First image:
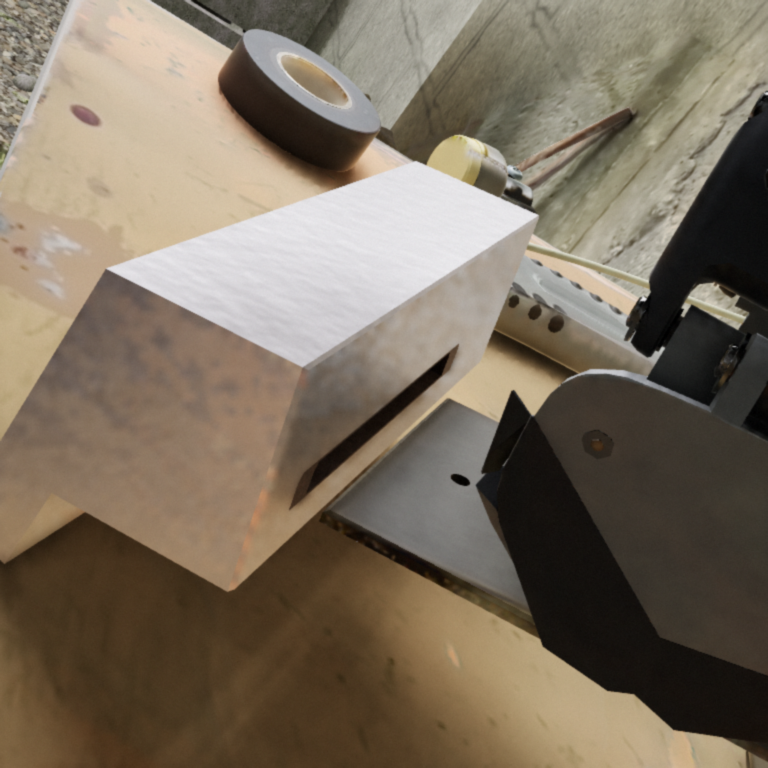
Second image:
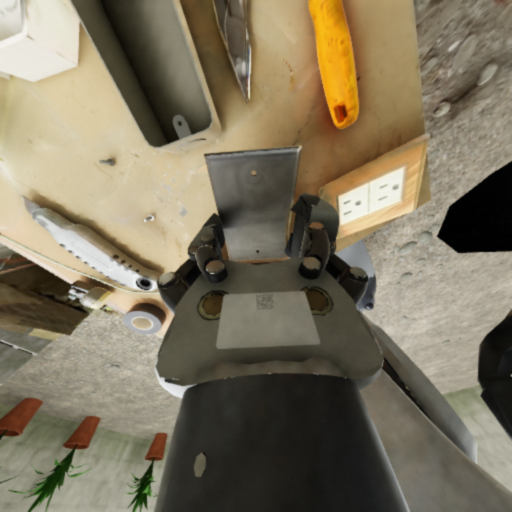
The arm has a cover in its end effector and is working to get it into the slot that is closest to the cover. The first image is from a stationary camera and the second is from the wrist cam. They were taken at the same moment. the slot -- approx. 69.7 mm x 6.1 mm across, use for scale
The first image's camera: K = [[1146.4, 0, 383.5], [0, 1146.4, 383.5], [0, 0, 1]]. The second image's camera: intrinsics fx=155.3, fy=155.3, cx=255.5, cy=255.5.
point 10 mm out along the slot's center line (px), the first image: (433, 436)
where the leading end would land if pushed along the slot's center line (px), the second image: (257, 261)
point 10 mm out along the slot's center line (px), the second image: (255, 259)
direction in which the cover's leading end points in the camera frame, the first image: [-0.87, -0.44, 0.23]

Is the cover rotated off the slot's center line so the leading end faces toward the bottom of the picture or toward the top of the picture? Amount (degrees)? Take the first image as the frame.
0 deg
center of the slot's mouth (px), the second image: (255, 265)
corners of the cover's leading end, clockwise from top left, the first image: (322, 508), (447, 395), (443, 405), (317, 520)
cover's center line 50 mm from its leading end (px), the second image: (256, 224)

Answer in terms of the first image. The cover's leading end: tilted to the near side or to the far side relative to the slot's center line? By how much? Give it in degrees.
0 deg
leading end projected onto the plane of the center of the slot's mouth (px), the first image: (373, 441)
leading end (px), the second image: (257, 259)
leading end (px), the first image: (391, 450)
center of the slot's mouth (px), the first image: (388, 413)

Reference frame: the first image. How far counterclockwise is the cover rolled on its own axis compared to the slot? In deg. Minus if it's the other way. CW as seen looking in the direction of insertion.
-1

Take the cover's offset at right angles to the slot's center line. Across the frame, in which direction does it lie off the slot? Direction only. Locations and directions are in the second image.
right

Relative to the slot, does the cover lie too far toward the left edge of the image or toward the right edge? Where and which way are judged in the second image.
It lies too far toward the right edge.
